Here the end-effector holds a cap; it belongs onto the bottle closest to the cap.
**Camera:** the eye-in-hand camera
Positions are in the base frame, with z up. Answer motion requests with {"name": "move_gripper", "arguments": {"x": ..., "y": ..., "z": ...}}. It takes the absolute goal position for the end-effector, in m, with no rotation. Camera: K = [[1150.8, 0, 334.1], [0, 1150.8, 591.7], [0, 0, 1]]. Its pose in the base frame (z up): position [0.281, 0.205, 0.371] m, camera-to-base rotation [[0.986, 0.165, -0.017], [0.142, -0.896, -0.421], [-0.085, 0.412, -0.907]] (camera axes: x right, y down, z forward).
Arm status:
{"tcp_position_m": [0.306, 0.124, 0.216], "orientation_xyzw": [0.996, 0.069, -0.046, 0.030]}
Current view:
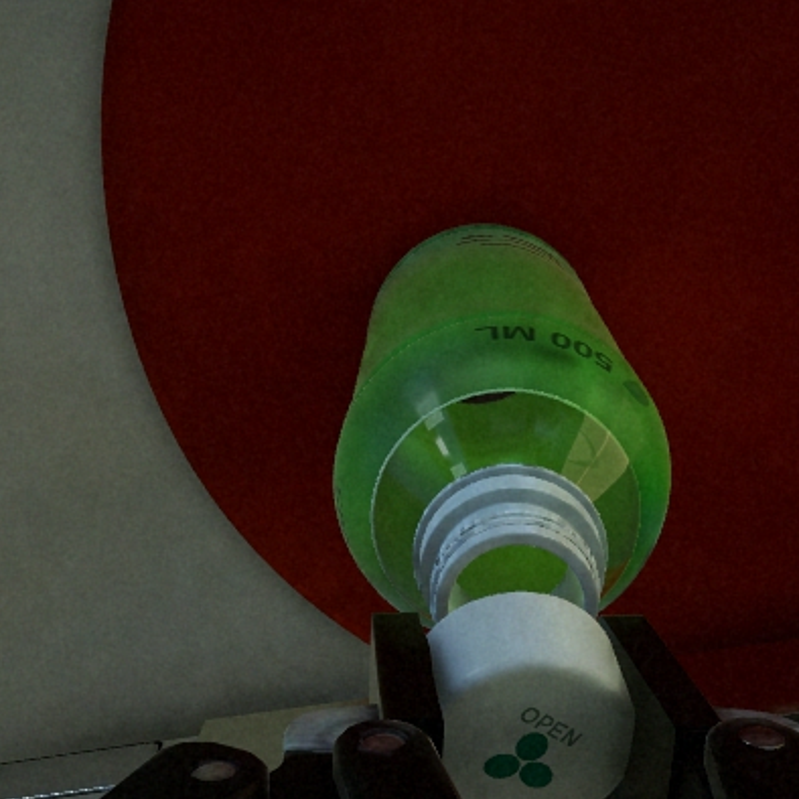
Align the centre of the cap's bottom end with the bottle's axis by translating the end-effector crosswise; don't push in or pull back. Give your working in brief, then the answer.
Now at [0.306, 0.124, 0.216]
Move by [0.000, 0.006, 0.000]
x: 0.306 + 0.000 = 0.306
y: 0.124 + 0.006 = 0.130
z: 0.216 + 0.000 = 0.216
=> {"name": "move_gripper", "arguments": {"x": 0.306, "y": 0.130, "z": 0.216}}
